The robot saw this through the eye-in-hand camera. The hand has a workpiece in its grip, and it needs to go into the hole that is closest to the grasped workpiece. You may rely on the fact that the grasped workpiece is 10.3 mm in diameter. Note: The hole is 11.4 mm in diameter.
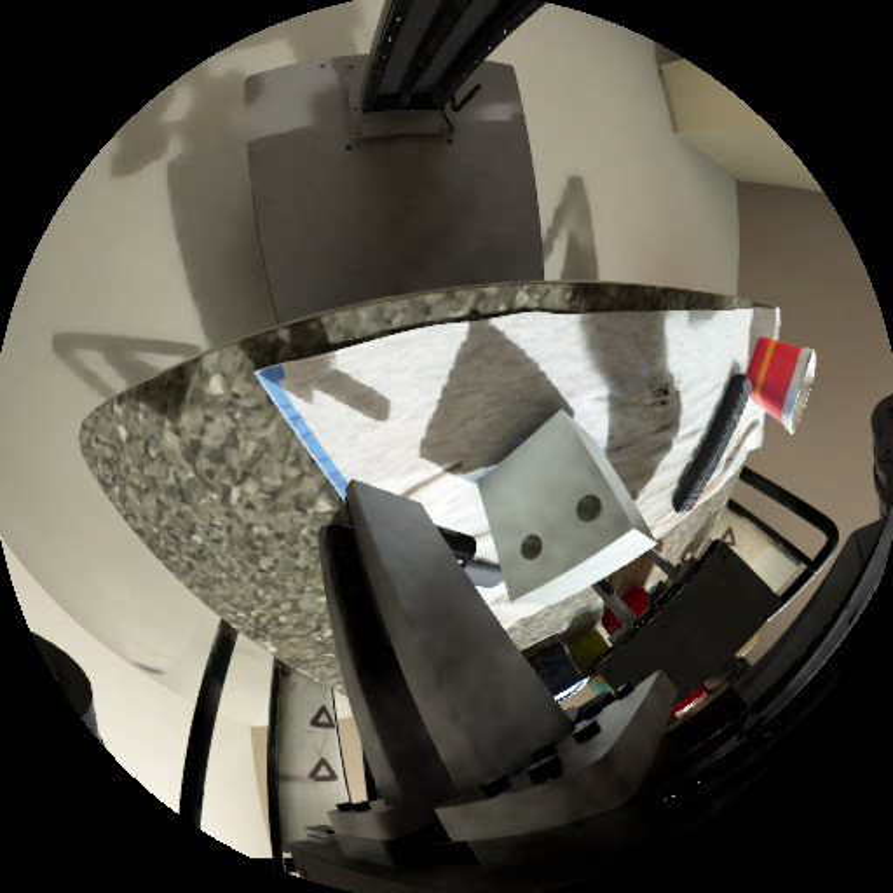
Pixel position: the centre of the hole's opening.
(531, 547)
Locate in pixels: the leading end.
(468, 549)
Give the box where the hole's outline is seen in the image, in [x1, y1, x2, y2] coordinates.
[520, 534, 542, 559]
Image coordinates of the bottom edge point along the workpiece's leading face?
(464, 562)
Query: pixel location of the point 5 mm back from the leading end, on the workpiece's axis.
(458, 546)
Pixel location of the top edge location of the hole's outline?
(534, 534)
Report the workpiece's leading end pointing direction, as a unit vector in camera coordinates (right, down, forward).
[0.75, 0.40, 0.53]
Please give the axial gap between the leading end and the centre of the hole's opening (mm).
31.3
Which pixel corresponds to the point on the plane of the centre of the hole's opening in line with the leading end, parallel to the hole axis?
(518, 561)
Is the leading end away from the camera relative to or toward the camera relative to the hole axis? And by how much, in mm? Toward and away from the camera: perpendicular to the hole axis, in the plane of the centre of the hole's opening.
4.5 mm away
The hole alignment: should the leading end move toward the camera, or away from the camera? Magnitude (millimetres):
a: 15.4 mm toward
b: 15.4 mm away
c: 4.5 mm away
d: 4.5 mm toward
d
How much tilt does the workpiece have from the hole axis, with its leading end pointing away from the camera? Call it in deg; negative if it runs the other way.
0
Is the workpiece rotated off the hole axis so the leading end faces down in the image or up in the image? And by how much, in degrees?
1° down
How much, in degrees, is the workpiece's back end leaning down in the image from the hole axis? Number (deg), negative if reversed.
-1
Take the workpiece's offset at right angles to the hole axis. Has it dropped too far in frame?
Yes
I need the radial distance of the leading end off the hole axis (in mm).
8.7
